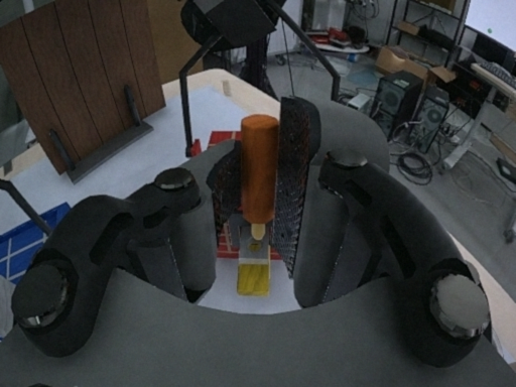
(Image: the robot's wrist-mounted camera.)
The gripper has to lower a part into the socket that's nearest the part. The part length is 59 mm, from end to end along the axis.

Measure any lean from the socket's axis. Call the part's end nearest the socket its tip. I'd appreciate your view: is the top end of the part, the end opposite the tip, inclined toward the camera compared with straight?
No
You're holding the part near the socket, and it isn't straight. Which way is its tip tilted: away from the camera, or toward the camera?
toward
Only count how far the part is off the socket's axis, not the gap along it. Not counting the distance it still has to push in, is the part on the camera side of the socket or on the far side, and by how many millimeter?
On the camera side, 6 mm.
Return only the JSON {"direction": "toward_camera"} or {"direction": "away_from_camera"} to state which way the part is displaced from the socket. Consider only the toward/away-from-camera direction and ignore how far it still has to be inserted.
{"direction": "toward_camera"}
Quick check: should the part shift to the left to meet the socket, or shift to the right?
It should shift to the left.
